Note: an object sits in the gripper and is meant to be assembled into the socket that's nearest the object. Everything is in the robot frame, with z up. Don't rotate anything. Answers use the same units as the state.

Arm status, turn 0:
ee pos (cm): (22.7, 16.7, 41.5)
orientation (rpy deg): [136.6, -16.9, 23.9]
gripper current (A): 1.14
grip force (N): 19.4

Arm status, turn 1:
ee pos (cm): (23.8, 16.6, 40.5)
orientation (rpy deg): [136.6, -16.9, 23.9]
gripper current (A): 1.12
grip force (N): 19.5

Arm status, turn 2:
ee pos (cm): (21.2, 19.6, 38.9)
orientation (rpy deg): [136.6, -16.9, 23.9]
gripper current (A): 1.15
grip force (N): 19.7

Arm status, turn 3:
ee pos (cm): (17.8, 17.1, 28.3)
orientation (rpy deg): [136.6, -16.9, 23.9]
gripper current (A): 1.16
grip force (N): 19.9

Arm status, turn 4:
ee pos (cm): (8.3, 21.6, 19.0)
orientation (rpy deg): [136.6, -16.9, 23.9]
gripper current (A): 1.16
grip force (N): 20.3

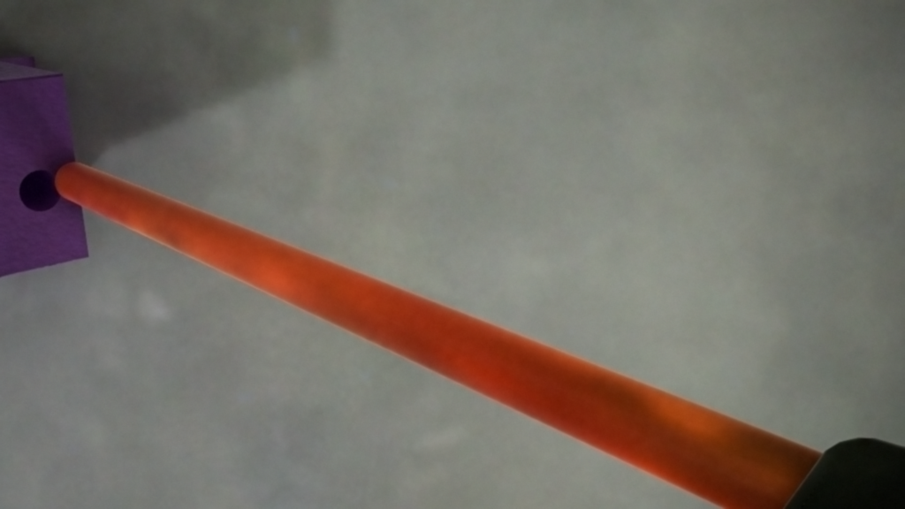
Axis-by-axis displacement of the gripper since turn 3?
(-9.5, 4.5, -9.3)
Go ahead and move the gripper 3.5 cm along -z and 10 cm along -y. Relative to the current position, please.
(0.0, -10.0, -3.5)
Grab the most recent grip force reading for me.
20.3 N
